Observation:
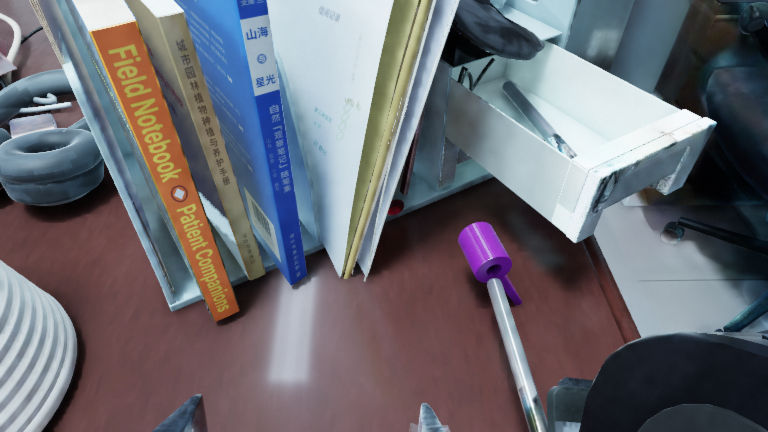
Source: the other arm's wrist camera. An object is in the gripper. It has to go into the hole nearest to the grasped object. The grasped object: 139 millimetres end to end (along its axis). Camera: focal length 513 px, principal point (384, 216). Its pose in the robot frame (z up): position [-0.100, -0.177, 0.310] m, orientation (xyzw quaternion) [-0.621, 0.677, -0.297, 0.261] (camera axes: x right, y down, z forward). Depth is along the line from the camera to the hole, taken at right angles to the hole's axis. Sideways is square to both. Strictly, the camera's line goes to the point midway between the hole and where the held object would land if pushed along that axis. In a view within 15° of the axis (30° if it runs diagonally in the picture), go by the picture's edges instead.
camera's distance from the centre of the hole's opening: 35.3 cm
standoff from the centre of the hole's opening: 4.4 mm
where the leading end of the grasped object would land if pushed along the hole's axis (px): (490, 276)

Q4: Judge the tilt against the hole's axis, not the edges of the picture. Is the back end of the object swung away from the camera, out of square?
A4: No

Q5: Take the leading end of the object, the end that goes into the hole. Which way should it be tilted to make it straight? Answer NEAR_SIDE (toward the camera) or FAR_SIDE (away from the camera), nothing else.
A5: NEAR_SIDE
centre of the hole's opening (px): (493, 270)

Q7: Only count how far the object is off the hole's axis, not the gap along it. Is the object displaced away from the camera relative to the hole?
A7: Yes

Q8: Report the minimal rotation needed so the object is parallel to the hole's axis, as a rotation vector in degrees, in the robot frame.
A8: [1, -6, 12]

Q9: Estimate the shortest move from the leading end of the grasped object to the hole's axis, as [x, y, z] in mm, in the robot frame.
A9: [0.2, -1.2, 6.4]
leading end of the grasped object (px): (493, 281)

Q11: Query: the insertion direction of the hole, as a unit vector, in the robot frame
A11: [0.99, 0.16, 0.00]

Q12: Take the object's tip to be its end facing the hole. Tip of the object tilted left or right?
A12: Right

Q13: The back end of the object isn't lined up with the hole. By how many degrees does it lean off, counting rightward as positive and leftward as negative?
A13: -7°
